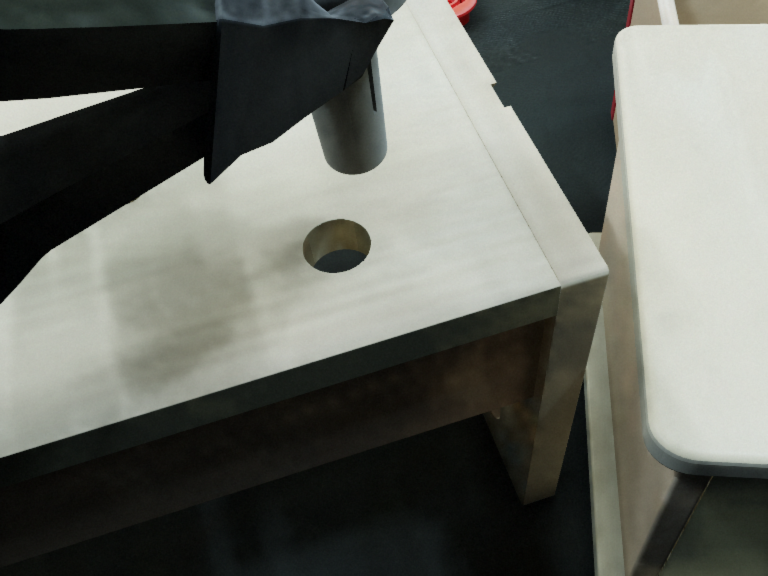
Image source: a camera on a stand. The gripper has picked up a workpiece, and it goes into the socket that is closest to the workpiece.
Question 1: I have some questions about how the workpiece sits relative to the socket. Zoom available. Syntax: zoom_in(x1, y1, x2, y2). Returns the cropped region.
zoom_in(140, 0, 520, 380)
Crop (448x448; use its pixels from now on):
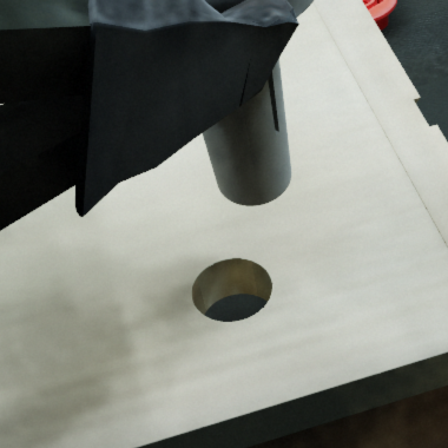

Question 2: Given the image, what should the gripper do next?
Tilt the workpiece's back end 5 deg away from the viewer, pivoting on its bottom. Shift the workpiece 8.2 mm to the left and 2.6 mm toward the viewer. Then guide it straight in.
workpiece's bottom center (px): (254, 177)
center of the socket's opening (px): (231, 289)
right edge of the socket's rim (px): (271, 281)
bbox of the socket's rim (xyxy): [191, 258, 271, 321]
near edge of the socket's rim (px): (237, 320)
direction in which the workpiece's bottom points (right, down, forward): [0.10, 0.51, 0.85]
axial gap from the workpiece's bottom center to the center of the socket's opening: 26.9 mm
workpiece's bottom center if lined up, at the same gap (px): (211, 195)
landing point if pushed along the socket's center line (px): (269, 272)
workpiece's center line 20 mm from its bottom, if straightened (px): (240, 90)
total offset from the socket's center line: 8.6 mm
